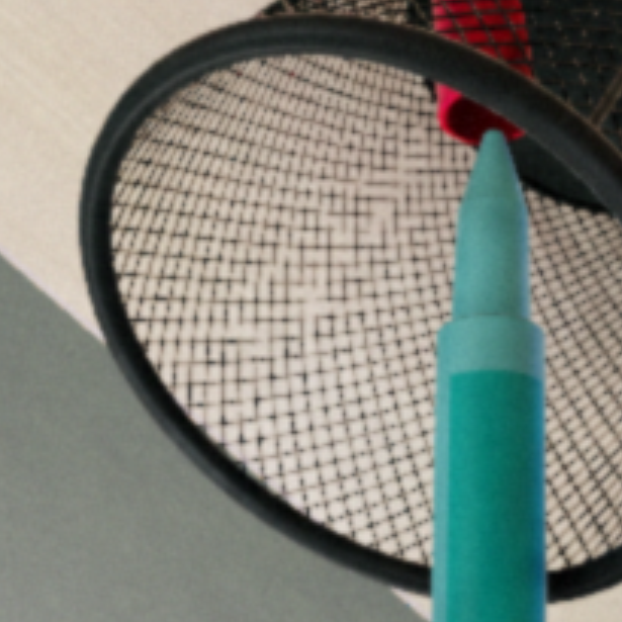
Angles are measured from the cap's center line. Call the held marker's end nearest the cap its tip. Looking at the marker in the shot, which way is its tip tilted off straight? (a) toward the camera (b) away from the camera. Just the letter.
a
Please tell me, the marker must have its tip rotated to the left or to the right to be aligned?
To the left.
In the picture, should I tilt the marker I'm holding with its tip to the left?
Yes
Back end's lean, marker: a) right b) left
b
